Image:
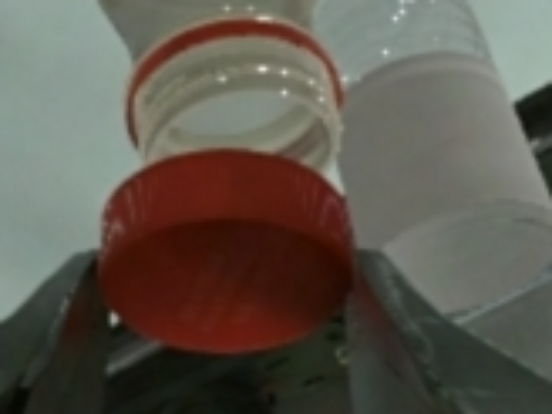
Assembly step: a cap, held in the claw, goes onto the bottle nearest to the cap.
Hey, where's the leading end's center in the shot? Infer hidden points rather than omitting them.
(225, 231)
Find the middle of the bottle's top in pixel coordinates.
(243, 159)
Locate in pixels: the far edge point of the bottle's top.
(252, 216)
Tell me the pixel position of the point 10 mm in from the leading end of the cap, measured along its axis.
(226, 283)
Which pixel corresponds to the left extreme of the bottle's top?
(146, 176)
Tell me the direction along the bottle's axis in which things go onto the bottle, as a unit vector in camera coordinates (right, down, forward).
[-0.15, -0.80, 0.58]
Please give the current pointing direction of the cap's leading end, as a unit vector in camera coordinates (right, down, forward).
[-0.03, -0.81, 0.59]
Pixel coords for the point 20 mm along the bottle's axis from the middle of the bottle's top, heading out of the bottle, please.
(261, 252)
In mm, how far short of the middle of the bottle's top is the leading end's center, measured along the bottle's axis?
17.5 mm
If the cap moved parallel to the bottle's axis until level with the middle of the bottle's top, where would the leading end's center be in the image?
(212, 149)
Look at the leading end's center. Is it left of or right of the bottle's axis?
Left
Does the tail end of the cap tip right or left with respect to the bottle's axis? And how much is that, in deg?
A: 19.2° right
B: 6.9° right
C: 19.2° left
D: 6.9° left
D
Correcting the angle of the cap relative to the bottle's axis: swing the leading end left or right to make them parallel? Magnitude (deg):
Left, 6.9°
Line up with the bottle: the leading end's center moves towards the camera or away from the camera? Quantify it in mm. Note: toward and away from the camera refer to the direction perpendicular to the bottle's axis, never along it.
Away, 4.0 mm
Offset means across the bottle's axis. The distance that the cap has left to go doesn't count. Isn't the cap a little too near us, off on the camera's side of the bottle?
Yes
